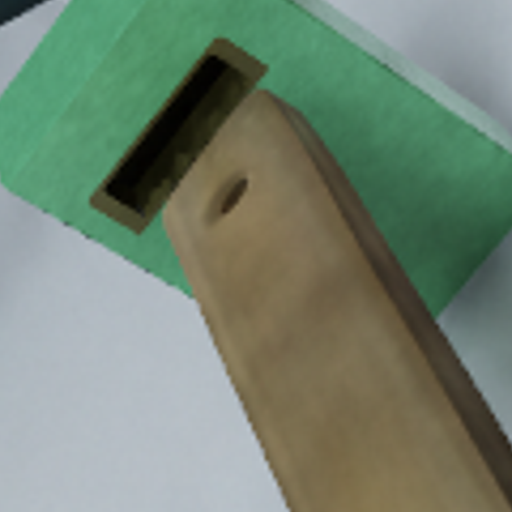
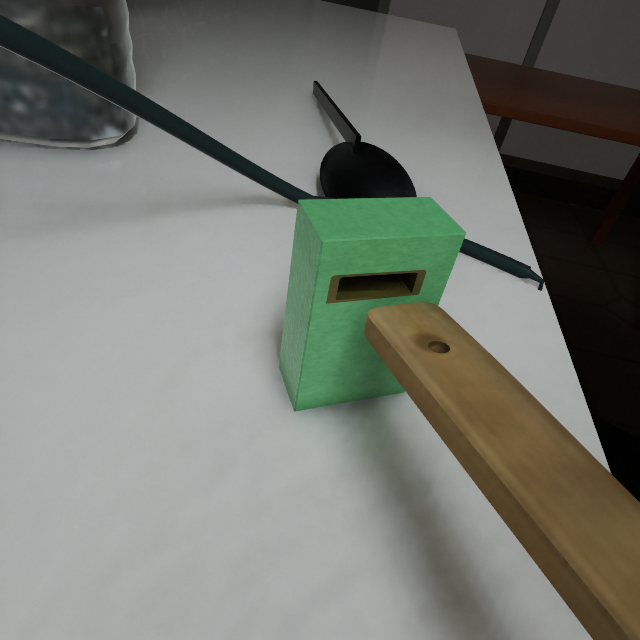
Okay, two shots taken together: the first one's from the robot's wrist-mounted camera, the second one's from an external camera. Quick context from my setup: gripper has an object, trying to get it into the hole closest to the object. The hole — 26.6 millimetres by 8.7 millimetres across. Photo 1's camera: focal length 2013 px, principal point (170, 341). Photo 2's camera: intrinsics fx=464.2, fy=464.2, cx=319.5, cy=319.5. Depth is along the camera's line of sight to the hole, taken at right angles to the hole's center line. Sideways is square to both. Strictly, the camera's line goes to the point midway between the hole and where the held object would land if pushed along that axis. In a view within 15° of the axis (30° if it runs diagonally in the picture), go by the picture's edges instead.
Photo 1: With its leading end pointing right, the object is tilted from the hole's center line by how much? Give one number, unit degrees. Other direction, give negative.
1
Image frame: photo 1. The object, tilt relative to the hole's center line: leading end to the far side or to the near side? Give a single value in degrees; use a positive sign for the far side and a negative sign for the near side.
7
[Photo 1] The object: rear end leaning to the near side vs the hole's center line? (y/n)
Yes
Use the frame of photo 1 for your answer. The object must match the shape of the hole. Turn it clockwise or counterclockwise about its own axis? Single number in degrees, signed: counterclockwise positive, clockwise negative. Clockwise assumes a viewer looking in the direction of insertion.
-1
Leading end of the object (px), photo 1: (223, 156)
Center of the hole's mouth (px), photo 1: (177, 136)
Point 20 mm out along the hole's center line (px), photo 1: (209, 193)
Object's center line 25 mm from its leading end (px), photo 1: (255, 216)
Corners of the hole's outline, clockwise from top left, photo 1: (208, 50), (253, 80), (146, 218), (101, 191)
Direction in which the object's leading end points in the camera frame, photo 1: [-0.15, -0.41, 0.90]
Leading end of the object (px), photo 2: (396, 312)
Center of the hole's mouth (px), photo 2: (377, 285)
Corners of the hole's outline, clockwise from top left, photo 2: (340, 277), (418, 271), (411, 293), (335, 300)
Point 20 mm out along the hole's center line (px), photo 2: (405, 328)
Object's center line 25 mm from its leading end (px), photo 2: (441, 362)
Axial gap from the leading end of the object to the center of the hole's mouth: 9 mm
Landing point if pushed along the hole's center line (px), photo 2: (384, 294)
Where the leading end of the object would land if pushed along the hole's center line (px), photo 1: (208, 131)
